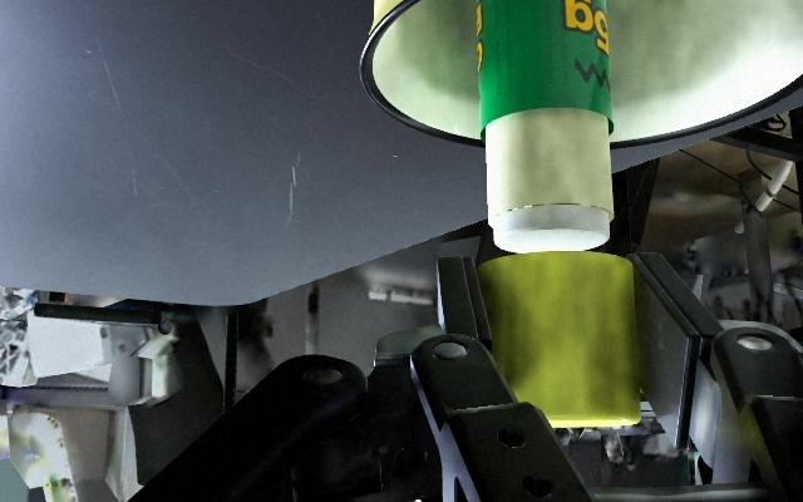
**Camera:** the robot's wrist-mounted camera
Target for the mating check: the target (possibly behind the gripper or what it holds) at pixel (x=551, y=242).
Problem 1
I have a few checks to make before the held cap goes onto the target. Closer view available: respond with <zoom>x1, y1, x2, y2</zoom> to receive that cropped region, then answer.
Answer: <zoom>360, 60, 800, 500</zoom>
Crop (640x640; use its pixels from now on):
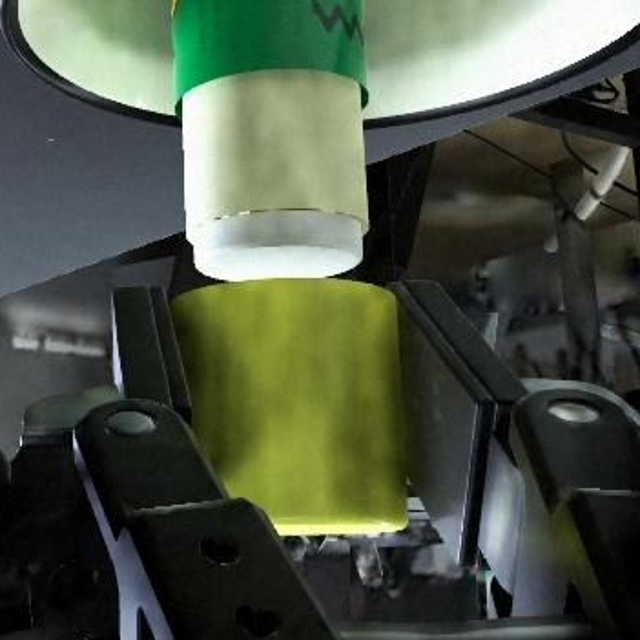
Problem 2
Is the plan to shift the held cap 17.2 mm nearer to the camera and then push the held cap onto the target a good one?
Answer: No. That move goes the wrong way. Shift the held cap 17.2 mm further from the camera. Then push it straight on.
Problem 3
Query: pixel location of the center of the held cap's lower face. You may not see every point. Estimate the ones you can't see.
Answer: (279, 304)
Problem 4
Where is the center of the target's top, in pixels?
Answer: (278, 266)
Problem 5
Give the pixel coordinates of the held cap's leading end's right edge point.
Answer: (395, 300)
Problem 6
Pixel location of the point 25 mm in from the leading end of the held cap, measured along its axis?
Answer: (287, 493)
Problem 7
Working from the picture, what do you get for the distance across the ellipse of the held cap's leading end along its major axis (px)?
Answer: 228 px
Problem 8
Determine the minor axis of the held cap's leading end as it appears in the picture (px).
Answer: 49 px
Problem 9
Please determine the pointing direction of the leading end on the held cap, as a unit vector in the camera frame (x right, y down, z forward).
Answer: [0.00, -0.97, 0.24]
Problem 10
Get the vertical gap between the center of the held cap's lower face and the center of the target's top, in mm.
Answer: 9.4 mm
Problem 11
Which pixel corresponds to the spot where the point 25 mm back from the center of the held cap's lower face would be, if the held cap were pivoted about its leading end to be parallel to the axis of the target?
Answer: (287, 493)
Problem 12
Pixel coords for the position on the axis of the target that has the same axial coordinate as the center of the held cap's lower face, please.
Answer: (280, 328)
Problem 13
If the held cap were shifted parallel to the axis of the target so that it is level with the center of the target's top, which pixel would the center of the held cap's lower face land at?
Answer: (277, 236)
